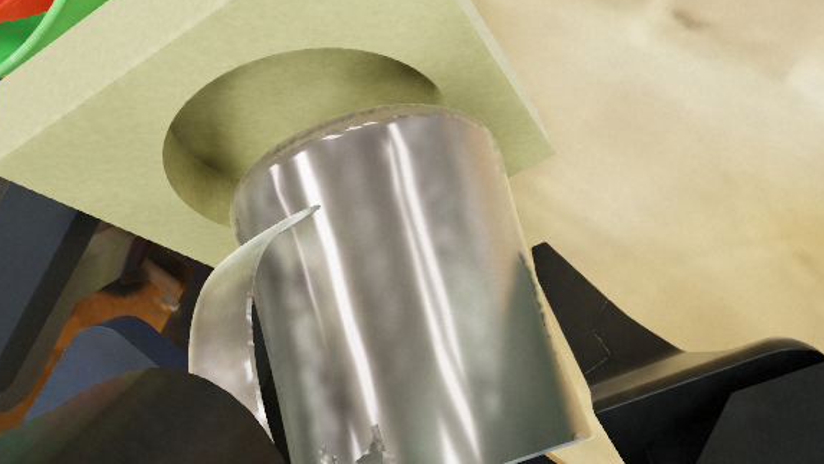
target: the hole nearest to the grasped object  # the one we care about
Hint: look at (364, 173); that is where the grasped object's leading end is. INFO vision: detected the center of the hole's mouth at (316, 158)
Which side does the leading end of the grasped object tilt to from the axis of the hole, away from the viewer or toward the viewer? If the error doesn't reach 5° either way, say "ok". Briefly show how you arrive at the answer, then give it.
If it were straight, the grasped object would be seen about 53° from end-on
It's seen about 62° from end-on
Its rear end leans 62 - 53 = 9° away from the viewer, so its leading end points toward the viewer
Answer: toward
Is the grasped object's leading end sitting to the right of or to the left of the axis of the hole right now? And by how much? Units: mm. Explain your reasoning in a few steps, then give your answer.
Leading end at (364, 173), hole at (316, 158)
Gap along the axis ≈ 5.3 mm
Pushed straight in, it lands at (360, 159)
Its miss has a component of 43.0 px to the right
Scale that way ≈ 3.51 px/mm
Offset = 43.0 / 3.51 = 12.3 mm
Answer: right, 12.3 mm
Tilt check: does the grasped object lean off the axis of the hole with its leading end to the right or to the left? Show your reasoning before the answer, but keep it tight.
Leading end at (364, 173)
50 mm back along its center line: (413, 340)
If it were straight, that would be at (402, 334)
The difference has a component of 10.9 px to the right
At about 4.02 px/mm, that's 10.9 / 4.02 = 2.7 mm
Its rear end leans asin(2.7 / 50) = 3° that way, so its leading end points to the left
Answer: left
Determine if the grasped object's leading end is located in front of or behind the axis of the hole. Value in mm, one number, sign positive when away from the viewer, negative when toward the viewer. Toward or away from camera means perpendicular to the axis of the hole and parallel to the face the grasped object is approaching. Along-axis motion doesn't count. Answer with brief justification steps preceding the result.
Leading end at (364, 173), hole at (316, 158)
Gap along the axis ≈ 5.3 mm
Pushed straight in, it lands at (360, 159)
Its miss has a component of 10.0 px away from the viewer
Scale that way ≈ 2.17 px/mm
Offset = 10.0 / 2.17 = 4.6 mm
Answer: +4.6
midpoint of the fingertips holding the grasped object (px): (405, 318)
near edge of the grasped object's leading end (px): (355, 104)
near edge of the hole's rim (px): (288, 51)
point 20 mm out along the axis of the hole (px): (327, 216)
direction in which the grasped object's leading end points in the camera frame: [-0.29, -0.87, 0.40]
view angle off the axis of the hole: 51°
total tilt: 9°
